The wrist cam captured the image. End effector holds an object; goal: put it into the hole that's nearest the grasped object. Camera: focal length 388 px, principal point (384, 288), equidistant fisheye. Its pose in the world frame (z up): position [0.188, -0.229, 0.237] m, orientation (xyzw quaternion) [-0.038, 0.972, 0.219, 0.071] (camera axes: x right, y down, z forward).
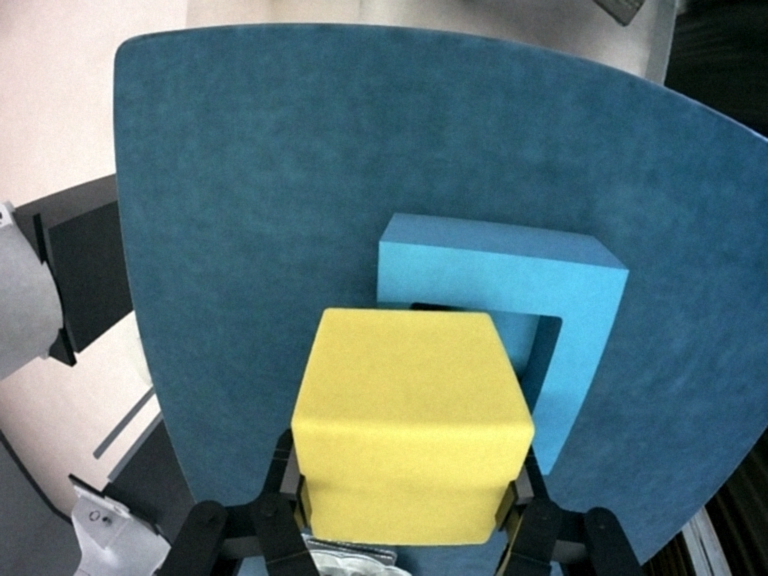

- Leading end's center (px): (403, 374)
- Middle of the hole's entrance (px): (475, 372)
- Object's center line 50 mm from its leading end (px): (403, 458)
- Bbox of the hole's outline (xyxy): [398, 300, 564, 428]
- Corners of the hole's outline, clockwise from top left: (408, 300), (564, 317), (527, 428), (398, 416)
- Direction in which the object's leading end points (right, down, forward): [0.03, -0.43, 0.90]
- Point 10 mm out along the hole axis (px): (476, 385)
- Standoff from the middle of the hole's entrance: 11 mm
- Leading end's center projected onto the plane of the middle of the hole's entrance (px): (405, 360)
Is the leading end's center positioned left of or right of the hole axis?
Left
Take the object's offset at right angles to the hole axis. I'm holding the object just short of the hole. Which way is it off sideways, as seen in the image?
Left.
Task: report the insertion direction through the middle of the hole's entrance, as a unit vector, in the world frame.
[0.00, 0.00, -1.00]
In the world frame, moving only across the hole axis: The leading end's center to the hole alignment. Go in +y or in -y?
+y
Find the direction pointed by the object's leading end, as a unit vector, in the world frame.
[0.12, 0.00, -0.99]
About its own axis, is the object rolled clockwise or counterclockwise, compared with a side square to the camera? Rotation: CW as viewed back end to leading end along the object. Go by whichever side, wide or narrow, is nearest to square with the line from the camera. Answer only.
Clockwise
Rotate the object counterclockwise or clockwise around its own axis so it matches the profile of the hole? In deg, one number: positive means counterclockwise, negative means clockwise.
-1
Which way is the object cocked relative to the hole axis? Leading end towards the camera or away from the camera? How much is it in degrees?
Towards, 1°
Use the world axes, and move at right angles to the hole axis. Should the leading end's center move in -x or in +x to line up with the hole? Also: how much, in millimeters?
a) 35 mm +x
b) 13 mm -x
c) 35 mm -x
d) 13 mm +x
c
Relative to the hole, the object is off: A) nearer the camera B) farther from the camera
A
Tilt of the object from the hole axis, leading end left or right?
Left
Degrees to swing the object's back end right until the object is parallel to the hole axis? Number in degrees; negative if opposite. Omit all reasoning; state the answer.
-7
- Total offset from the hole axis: 35 mm
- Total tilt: 7°
